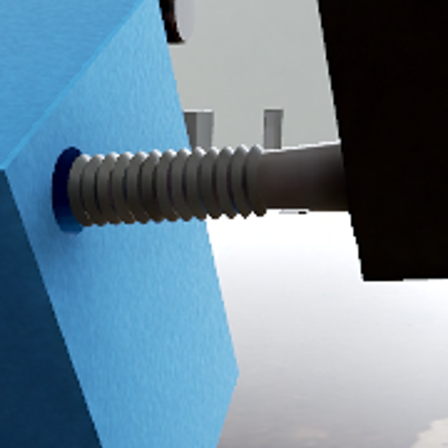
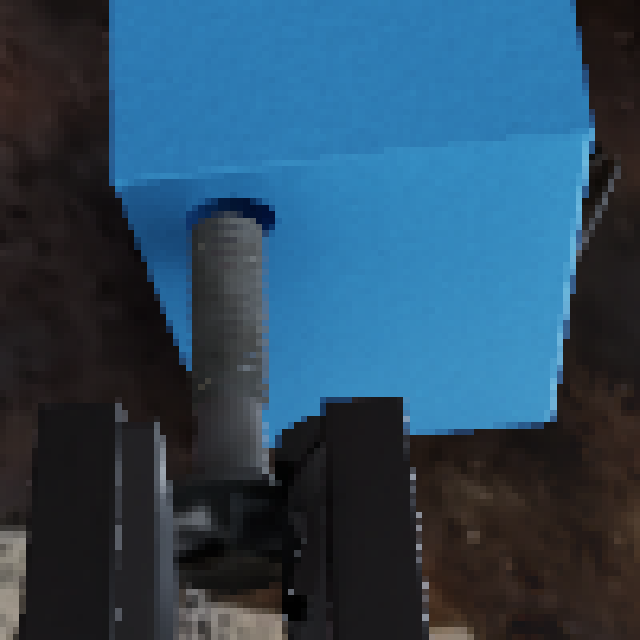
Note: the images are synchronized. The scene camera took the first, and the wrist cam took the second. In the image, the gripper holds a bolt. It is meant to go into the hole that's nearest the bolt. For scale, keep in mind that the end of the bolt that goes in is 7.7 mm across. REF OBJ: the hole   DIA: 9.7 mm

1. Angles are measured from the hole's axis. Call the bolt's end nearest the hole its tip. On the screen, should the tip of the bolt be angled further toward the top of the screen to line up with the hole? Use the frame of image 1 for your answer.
Yes
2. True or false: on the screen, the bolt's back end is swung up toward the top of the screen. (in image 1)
True
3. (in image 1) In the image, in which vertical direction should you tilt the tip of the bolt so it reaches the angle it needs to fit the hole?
Up
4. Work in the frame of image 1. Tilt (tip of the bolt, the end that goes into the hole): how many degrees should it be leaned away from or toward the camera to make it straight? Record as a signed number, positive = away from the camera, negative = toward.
-3°
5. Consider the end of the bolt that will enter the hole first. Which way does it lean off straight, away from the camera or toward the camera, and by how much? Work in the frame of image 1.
Away from the camera, 3°
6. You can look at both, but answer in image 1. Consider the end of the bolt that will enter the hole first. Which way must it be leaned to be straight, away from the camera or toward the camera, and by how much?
Toward the camera, 3°
